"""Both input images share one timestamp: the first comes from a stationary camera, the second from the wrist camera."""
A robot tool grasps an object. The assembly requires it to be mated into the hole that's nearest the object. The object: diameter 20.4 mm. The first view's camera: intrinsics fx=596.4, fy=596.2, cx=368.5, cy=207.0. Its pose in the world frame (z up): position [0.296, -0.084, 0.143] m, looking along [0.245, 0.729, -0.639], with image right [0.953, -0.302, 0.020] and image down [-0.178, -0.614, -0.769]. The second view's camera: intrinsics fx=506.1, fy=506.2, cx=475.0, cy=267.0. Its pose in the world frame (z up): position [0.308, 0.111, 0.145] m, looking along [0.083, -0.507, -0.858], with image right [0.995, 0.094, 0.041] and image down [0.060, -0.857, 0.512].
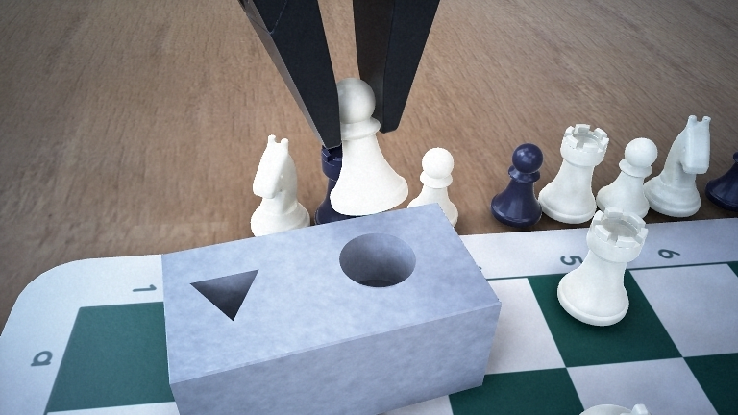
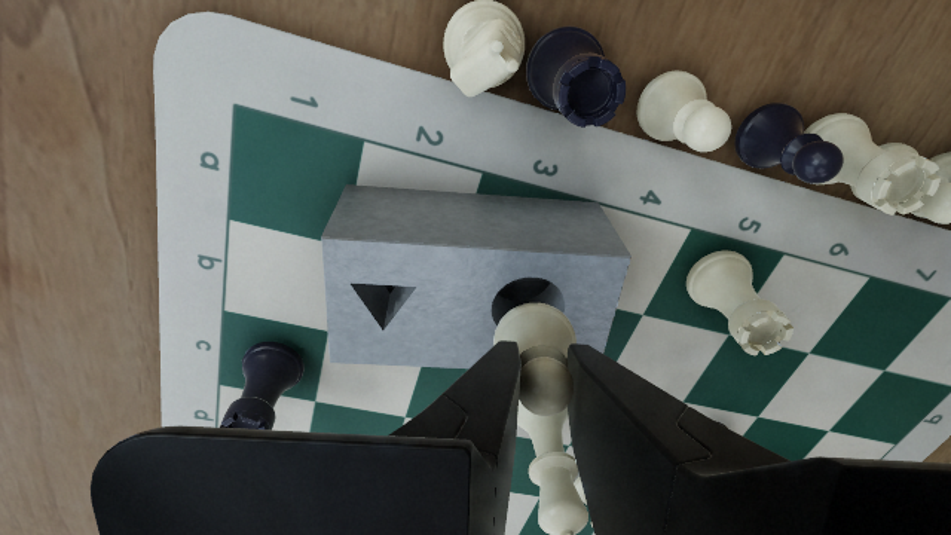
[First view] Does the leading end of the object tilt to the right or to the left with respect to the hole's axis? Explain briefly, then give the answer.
Leading end at (370, 200)
30 mm back along its center line: (349, 88)
If it were straight, that would be at (373, 99)
The difference has a component of 25.3 px to the left
At about 4.22 px/mm, that's 25.3 / 4.22 = 6.0 mm
Its rear end leans asin(6.0 / 30) = 12° that way, so its leading end points to the right
=> Right
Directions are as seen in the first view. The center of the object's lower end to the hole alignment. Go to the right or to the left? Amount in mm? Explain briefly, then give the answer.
Leading end at (370, 200), hole at (377, 259)
Gap along the axis ≈ 18.7 mm
Pushed straight in, it lands at (369, 251)
Its miss has a component of 8.9 px to the left
Scale that way ≈ 3.56 px/mm
Offset = 8.9 / 3.56 = 2.5 mm
=> Right, 2.5 mm
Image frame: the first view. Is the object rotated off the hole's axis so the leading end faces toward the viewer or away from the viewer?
Toward
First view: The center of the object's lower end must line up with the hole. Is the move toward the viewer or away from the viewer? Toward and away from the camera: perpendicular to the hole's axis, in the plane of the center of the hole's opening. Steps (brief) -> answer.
The first view: leading end at (370, 200), hole at (377, 259)
The second view: leading end at (534, 340), hole at (528, 308)
Let g be the gap along the axis, d the offset away from the first view's camera, and s the offset to the right in the first view
s ≈ -2.5 mm
In the first view it looks 15.2 mm out along the axis: 0.71 g + 0.7 d + 0.01 s = 15.2
In the second view it looks 8.1 mm out along the axis: 0.59 g - 0.63 d + 0.5 s = 8.1
Solving: g = 18.8 mm, d = 2.7 mm
=> Toward
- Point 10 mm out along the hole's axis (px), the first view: (378, 232)
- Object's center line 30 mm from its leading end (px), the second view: (546, 393)
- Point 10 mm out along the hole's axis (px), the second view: (532, 330)
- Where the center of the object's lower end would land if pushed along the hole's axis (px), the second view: (524, 298)
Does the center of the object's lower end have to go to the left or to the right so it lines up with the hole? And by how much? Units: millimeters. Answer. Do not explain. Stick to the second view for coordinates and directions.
Right, 0.3 mm
